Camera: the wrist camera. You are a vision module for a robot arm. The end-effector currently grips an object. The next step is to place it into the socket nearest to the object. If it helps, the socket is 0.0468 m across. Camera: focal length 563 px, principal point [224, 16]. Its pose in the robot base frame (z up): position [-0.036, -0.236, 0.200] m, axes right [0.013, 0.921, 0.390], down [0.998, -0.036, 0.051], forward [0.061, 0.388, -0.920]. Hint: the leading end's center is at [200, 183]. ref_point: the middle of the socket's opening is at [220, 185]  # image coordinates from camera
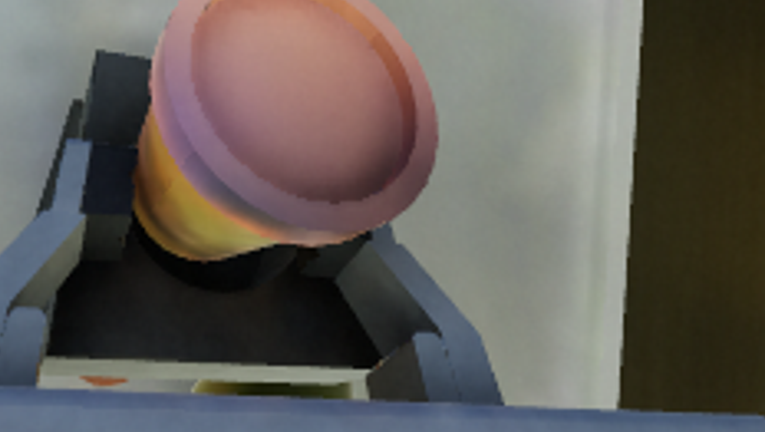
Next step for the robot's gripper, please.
Swing the object's rear end 3° left, pivoting on its leading end. Move the object 5.2 mm right. Then push it straight in.
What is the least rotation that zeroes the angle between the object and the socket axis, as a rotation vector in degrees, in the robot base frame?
[2, -2, 2]
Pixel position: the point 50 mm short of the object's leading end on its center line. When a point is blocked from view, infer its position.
[296, 86]
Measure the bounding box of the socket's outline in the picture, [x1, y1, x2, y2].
[122, 98, 310, 291]
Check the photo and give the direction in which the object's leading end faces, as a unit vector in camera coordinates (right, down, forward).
[-0.35, 0.55, 0.76]
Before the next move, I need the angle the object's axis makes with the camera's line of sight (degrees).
26°
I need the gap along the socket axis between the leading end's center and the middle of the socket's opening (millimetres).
1.3 mm
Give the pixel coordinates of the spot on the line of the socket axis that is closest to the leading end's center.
[221, 183]
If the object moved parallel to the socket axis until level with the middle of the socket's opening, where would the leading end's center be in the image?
[199, 185]
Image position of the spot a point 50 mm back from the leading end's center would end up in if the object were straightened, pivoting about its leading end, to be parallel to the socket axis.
[280, 78]
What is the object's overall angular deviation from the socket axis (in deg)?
4°
